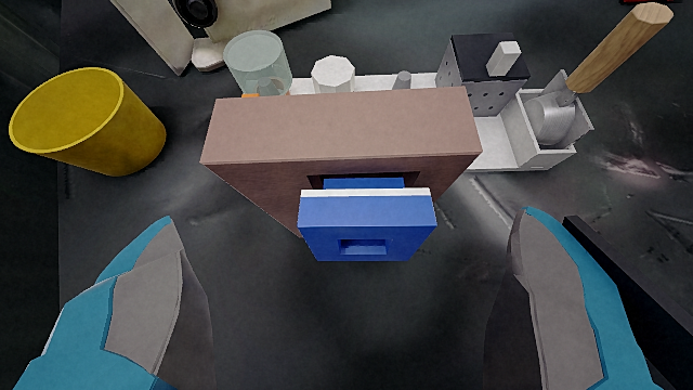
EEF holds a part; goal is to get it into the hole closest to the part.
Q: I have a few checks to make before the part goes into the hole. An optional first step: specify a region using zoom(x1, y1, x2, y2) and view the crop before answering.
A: zoom(260, 100, 500, 340)
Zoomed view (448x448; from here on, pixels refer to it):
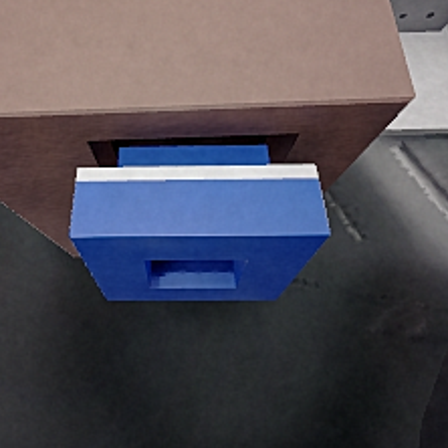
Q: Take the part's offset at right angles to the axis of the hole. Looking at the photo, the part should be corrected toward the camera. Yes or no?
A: No
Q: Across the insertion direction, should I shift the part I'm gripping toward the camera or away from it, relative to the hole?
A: I should shift it away from the camera.
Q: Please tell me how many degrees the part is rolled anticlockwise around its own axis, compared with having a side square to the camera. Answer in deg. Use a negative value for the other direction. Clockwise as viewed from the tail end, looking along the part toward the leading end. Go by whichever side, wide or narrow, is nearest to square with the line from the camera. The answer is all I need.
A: -3
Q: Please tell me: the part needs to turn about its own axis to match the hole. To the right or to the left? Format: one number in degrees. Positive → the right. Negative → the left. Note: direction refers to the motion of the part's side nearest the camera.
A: -1
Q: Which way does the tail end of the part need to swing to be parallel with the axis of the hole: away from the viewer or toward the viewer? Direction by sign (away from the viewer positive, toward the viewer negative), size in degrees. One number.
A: 9
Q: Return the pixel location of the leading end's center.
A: x=190, y=181
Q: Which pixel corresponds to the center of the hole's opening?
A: x=190, y=176
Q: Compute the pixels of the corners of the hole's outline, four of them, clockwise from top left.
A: x=86, y=140, x=299, y=133, x=262, y=200, x=118, y=204
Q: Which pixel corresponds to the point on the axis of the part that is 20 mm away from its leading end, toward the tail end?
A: x=193, y=261
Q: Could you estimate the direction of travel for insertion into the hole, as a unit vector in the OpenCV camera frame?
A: [-0.01, -0.93, 0.37]
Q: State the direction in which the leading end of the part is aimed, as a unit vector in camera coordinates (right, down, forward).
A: [0.00, -0.86, 0.50]
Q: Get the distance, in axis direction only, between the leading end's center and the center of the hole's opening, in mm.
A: 4 mm
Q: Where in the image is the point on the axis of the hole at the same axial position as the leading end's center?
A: x=191, y=191
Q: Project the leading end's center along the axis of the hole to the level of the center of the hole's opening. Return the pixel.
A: x=190, y=165
